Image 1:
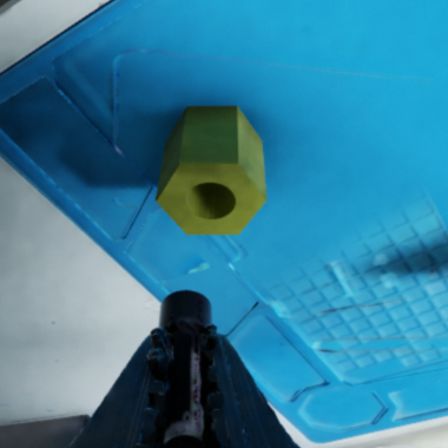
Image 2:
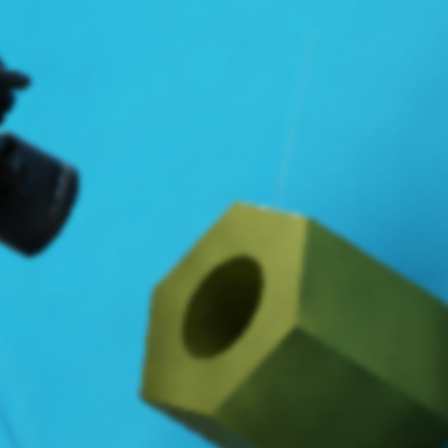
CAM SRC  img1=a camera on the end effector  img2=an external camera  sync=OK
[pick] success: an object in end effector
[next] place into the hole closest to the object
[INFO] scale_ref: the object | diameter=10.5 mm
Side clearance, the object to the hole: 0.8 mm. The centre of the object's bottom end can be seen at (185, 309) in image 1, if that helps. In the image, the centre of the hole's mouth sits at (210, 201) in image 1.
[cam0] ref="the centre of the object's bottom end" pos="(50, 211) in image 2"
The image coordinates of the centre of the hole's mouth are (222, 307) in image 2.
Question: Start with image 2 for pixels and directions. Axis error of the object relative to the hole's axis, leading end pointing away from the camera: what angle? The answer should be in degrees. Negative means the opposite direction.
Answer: -10
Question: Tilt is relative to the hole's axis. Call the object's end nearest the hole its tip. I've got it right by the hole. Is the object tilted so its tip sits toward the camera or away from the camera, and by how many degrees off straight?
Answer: Tip toward the camera, 10°
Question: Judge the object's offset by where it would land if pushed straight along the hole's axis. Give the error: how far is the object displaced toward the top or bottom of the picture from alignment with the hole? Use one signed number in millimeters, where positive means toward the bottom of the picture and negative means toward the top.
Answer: +1.0 mm
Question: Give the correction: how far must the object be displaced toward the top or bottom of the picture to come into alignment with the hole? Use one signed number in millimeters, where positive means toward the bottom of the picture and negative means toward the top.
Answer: -1.0 mm
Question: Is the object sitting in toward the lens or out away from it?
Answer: in
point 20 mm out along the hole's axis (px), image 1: (207, 267)
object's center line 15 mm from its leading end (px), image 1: (185, 374)
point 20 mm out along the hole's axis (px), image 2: (86, 222)
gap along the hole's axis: 27.9 mm
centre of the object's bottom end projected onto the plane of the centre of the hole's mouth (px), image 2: (242, 330)
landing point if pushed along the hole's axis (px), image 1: (194, 211)
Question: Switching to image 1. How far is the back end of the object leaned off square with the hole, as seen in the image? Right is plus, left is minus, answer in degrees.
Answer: 3°
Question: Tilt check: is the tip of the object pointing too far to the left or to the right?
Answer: left
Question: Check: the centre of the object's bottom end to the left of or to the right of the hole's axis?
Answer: left
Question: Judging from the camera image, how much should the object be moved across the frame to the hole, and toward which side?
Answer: 3.9 mm toward the right
